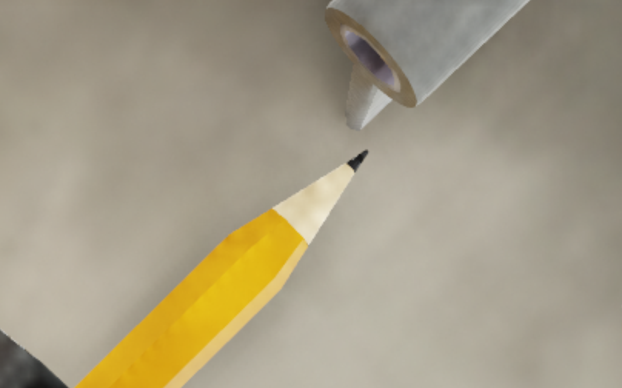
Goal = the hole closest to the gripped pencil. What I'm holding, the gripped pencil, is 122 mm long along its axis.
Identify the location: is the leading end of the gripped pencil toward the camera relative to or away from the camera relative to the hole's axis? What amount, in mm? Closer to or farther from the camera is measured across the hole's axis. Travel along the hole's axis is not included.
Away, 7 mm
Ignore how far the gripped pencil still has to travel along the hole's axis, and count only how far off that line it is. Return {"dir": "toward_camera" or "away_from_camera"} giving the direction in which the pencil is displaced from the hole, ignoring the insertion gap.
{"dir": "away_from_camera"}
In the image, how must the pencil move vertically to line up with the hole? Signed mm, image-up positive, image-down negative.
+6 mm
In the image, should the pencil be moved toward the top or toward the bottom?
Top
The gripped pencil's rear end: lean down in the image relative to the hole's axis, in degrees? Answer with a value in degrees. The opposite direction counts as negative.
1
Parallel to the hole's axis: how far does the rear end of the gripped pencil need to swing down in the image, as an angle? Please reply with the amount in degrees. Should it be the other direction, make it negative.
-1
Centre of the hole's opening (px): [369, 58]
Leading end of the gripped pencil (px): [367, 150]
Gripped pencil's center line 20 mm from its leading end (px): [227, 289]
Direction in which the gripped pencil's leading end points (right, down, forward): [0.71, -0.70, -0.04]
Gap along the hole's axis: 5 mm
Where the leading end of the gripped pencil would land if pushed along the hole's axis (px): [401, 118]
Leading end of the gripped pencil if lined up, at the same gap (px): [333, 92]
